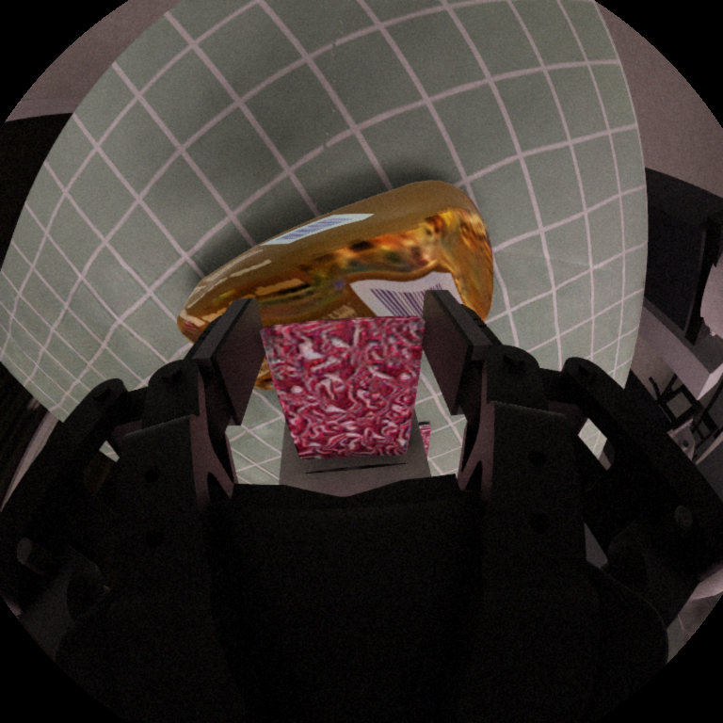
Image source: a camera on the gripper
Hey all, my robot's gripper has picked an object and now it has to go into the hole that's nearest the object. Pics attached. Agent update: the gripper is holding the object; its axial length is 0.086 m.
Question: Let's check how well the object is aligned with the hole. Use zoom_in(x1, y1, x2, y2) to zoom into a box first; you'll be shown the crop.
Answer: zoom_in(200, 260, 460, 520)
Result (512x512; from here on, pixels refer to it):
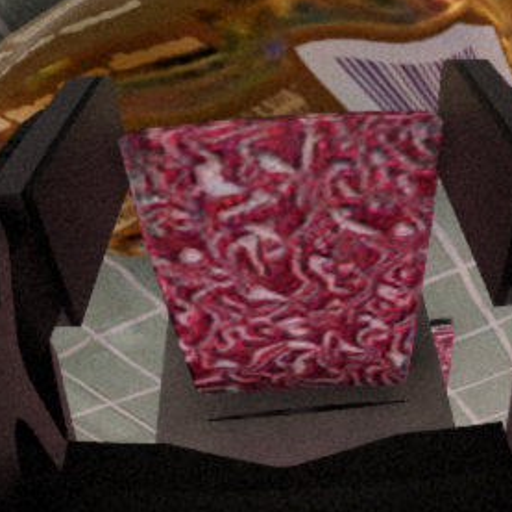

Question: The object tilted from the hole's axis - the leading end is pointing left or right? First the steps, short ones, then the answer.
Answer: Leading end at [302, 390]
50 mm back along its center line: [290, 267]
If it were straight, that would be at [278, 265]
The difference has a component of 11.3 px right
At about 4.84 px/mm, that's 11.3 / 4.84 = 2.3 mm
Its rear end leans asin(2.3 / 50) = 3° that way, so its leading end points left
Answer: left

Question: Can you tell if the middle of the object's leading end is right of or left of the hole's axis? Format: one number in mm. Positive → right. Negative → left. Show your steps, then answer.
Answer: Leading end at [302, 390], hole at [305, 410]
Gap along the axis ≈ 11.3 mm
Pushed straight in, it lands at [306, 410]
Its miss has a component of 0.8 px right
Scale that way ≈ 3.49 px/mm
Offset = 0.8 / 3.49 = 0.2 mm
Answer: +0.2

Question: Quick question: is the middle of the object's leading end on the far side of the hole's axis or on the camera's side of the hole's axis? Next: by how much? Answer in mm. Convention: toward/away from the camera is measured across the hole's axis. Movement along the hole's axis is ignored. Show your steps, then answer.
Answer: Leading end at [302, 390], hole at [305, 410]
Gap along the axis ≈ 11.3 mm
Pushed straight in, it lands at [306, 410]
Its miss has a component of 0.0 px away from the camera
Scale that way ≈ 2.99 px/mm
Offset = 0.0 / 2.99 = 0.0 mm
Answer: 0.0 mm

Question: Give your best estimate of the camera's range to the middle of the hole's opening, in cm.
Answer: 17.0 cm

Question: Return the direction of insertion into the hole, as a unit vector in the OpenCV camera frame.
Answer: [0.08, 0.76, 0.65]
